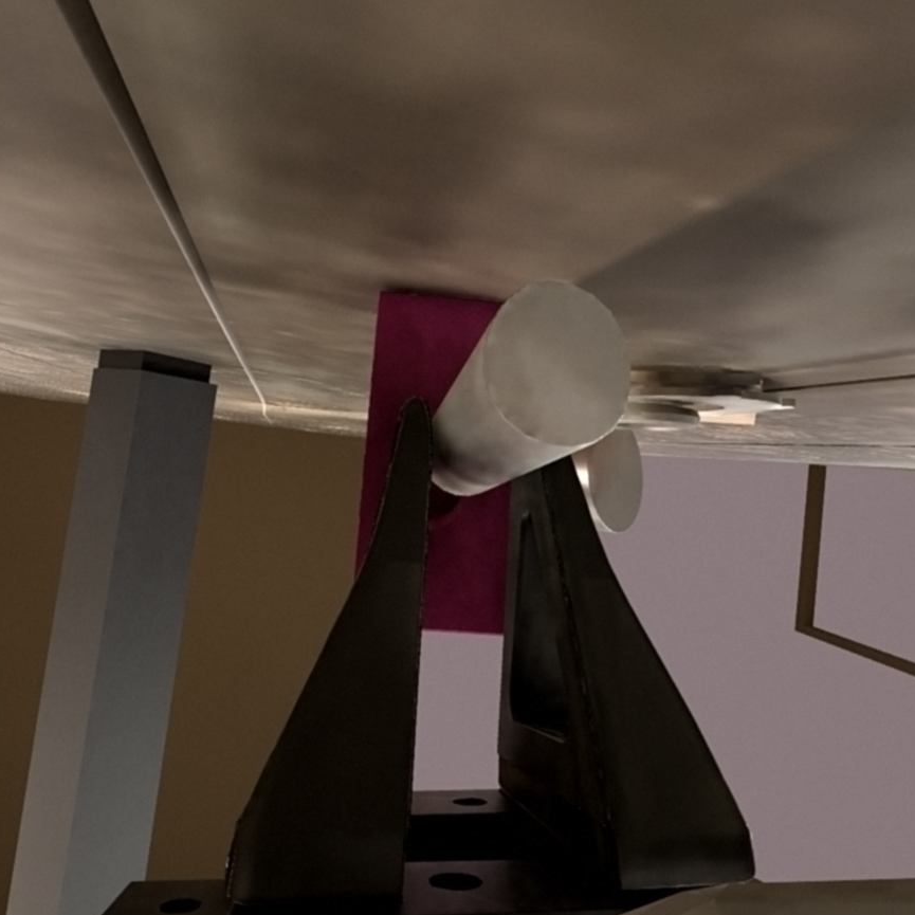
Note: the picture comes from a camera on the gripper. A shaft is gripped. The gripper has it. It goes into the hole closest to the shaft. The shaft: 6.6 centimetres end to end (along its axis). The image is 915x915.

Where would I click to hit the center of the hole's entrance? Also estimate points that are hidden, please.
[425, 487]

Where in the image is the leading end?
[462, 451]

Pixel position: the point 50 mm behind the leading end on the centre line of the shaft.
[532, 395]

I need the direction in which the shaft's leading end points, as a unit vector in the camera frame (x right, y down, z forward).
[-0.23, 0.20, 0.95]

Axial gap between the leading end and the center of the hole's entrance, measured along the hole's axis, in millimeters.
Hard to tell from nearly end-on: about 12 to 28 mm. A side view would settle it.

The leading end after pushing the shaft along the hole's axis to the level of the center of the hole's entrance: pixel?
[460, 451]

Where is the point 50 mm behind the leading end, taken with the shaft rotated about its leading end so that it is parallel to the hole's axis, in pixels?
[471, 448]

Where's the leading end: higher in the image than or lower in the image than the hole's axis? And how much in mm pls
higher, 8.8 mm

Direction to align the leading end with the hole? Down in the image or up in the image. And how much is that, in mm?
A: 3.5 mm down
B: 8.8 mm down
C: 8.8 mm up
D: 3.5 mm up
B

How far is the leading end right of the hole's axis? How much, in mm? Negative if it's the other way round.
8.8

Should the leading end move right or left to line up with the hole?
left

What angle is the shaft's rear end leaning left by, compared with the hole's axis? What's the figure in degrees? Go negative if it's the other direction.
-10.1

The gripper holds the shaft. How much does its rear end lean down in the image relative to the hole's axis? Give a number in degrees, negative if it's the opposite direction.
-8.8
